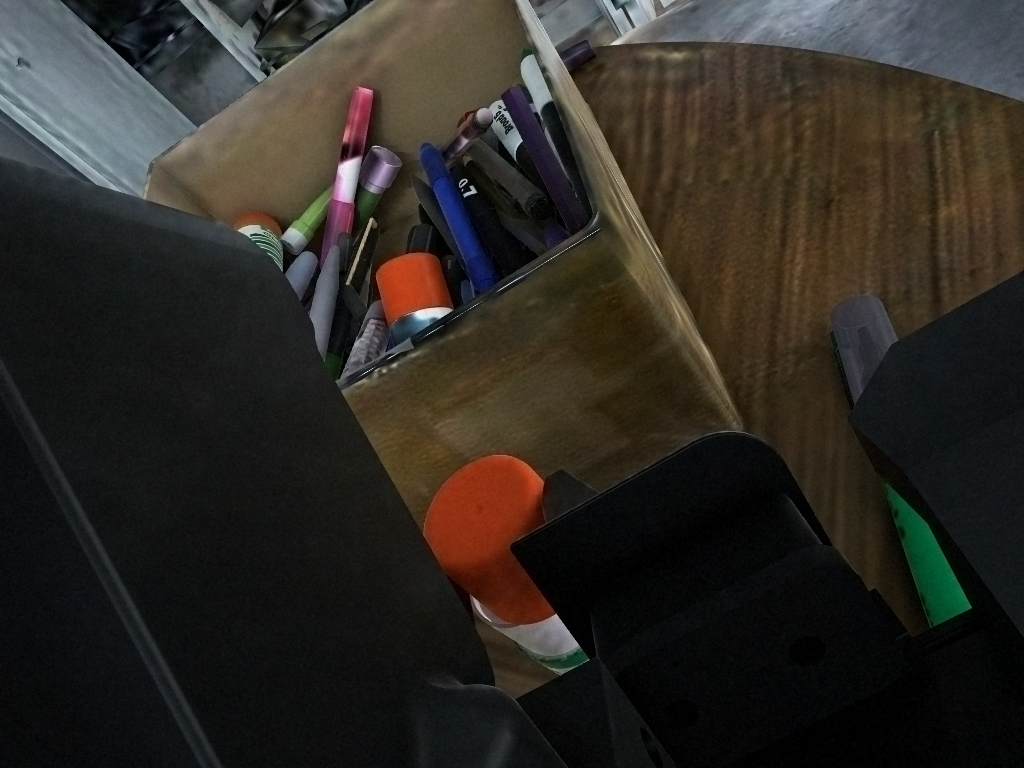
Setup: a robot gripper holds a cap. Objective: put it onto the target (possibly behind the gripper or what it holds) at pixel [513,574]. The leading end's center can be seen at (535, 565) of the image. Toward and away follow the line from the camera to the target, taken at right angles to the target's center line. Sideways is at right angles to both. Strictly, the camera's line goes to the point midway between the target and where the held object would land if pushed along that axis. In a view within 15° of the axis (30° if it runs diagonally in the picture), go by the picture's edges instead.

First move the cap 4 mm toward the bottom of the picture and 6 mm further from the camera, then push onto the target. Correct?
No. Swing the cap's tail end 4° toward the bottom of the picture and 3° nearer to the camera, pivoting on its leading end. Then make that move, and slide it straight on.
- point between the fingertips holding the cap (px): (506, 531)
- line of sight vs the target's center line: 38°
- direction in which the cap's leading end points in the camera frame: [0.49, 0.59, 0.64]
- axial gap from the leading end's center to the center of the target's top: 3 mm
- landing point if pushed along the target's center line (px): (542, 570)
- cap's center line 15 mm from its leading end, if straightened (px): (497, 536)
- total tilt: 5°
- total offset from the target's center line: 7 mm
